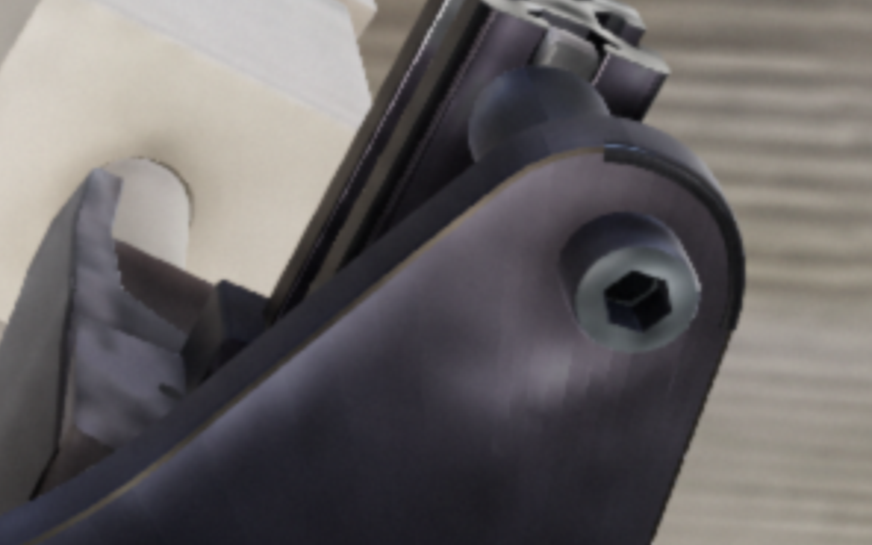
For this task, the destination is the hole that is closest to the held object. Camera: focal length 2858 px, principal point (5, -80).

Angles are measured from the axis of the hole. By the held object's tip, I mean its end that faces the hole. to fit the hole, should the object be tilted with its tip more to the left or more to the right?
left

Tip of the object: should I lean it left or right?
Left.

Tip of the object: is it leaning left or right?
Right.

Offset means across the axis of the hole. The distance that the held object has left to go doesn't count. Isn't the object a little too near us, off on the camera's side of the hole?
Yes

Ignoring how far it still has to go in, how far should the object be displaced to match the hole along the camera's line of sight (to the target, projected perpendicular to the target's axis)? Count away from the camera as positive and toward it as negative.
+2.5 mm

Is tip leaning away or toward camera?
away

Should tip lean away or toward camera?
toward

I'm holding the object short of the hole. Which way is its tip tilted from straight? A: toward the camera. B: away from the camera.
B
